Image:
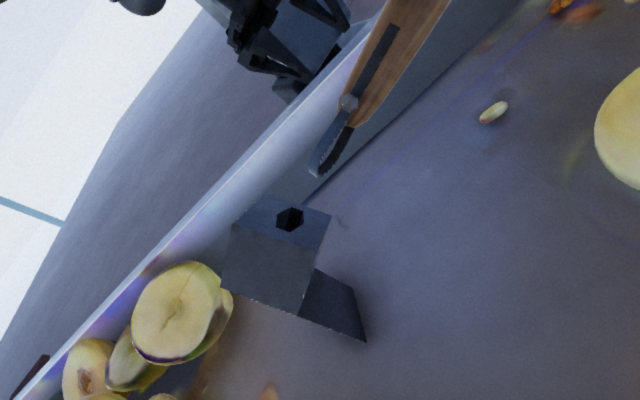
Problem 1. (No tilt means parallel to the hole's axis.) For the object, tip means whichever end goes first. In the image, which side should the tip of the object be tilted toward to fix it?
Right

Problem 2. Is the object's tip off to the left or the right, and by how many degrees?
The left, 14°

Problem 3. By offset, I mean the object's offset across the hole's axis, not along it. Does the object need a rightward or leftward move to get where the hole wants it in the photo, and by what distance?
Leftward, 5 mm

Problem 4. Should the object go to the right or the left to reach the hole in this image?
The left

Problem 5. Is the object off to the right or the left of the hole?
It's off to the right.

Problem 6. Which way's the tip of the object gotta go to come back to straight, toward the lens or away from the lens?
Away

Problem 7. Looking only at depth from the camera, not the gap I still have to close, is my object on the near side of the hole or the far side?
It's on the near side.

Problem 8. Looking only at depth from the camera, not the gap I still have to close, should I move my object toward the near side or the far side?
Toward the far side.

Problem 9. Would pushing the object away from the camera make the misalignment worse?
No
